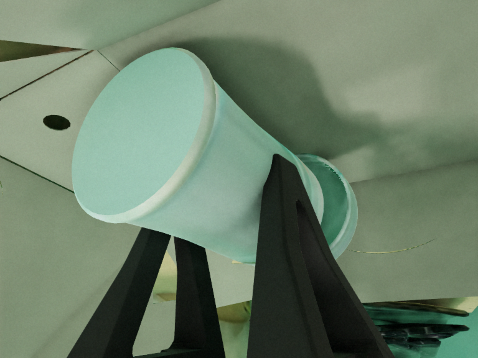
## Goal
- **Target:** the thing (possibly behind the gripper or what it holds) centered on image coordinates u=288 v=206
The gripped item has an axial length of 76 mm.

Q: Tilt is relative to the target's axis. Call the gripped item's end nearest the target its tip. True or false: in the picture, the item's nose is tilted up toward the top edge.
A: True
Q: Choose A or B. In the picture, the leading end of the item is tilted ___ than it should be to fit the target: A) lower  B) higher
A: B
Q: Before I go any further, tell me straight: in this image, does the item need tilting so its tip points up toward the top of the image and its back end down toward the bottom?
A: No
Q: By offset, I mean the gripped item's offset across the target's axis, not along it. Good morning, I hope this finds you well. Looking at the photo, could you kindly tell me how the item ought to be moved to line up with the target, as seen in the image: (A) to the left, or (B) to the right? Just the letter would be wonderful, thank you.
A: B
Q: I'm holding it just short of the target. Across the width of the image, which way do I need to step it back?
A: To the right.
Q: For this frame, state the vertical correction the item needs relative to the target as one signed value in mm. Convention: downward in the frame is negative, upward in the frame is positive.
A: +2.0 mm
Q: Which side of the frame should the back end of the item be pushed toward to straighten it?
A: Right
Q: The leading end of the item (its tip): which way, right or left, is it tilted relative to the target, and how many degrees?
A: Right, 7.5°
